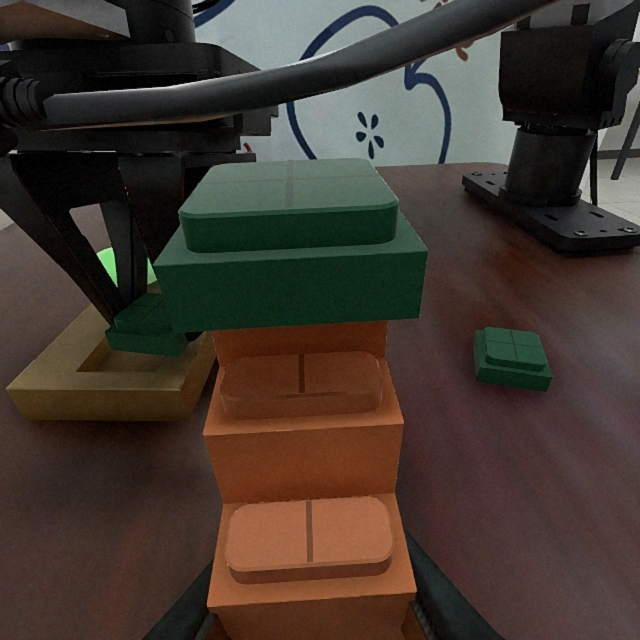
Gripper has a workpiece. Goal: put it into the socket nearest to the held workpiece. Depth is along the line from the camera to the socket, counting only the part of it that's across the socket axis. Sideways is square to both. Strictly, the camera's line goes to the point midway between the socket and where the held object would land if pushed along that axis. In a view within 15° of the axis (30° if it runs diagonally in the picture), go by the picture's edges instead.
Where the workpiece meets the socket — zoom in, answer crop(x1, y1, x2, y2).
crop(0, 180, 320, 500)
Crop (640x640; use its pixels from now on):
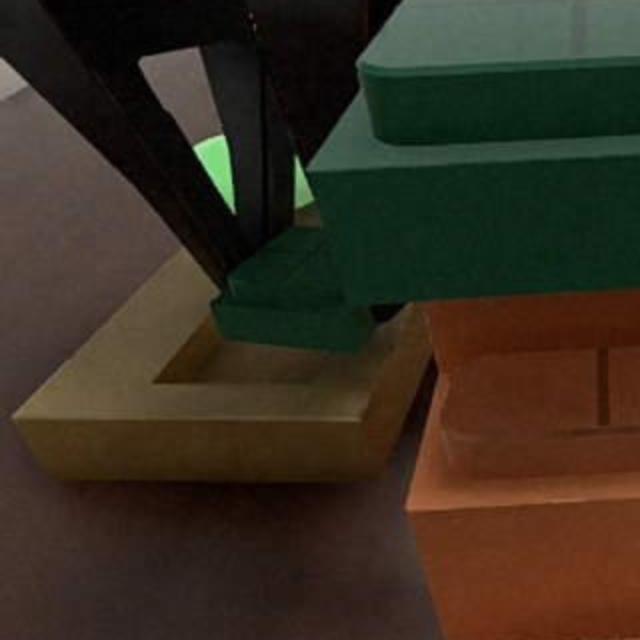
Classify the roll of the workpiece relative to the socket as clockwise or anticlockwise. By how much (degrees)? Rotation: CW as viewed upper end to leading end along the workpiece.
8° clockwise
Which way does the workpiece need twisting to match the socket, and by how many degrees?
Counterclockwise, 8°
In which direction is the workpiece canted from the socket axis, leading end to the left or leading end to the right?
left
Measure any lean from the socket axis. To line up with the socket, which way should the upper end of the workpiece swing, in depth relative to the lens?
Toward the lens
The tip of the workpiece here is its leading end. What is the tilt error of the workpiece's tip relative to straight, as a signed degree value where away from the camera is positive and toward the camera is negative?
-3°
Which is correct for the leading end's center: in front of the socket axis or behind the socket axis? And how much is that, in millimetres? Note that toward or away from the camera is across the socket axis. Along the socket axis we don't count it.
14 mm in front
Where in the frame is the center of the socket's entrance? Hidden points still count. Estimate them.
(266, 333)
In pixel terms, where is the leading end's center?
(326, 307)
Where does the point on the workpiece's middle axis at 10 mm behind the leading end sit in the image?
(316, 269)
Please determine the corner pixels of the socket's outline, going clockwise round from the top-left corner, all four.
(228, 290), (365, 290), (310, 384), (150, 384)
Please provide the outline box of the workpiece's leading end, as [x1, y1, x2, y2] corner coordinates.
[220, 268, 419, 354]
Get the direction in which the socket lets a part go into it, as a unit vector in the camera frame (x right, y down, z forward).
[0.03, 0.83, 0.56]
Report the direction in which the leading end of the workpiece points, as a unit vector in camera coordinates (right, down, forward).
[0.02, 0.86, 0.51]
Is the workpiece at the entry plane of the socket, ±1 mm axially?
no
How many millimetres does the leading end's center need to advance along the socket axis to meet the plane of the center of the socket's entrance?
11 mm
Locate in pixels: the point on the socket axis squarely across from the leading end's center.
(252, 297)
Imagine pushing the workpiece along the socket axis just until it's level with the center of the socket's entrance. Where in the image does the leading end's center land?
(337, 344)
